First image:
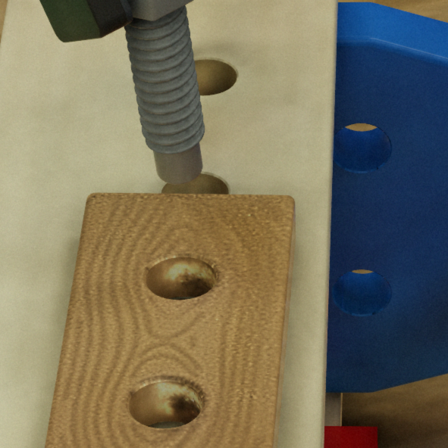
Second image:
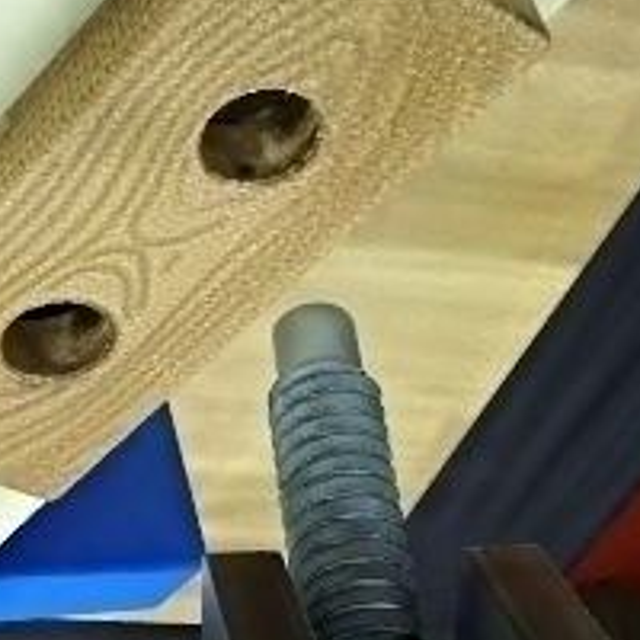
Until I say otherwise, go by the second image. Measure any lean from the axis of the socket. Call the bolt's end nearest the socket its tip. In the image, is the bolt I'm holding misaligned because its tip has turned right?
Yes
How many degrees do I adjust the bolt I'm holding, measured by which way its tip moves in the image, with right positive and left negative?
-6.9°
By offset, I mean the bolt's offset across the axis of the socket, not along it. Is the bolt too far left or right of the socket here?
left
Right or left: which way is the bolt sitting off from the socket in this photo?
left
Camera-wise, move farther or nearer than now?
Nearer
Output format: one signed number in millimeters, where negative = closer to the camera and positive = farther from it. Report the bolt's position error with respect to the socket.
1.8
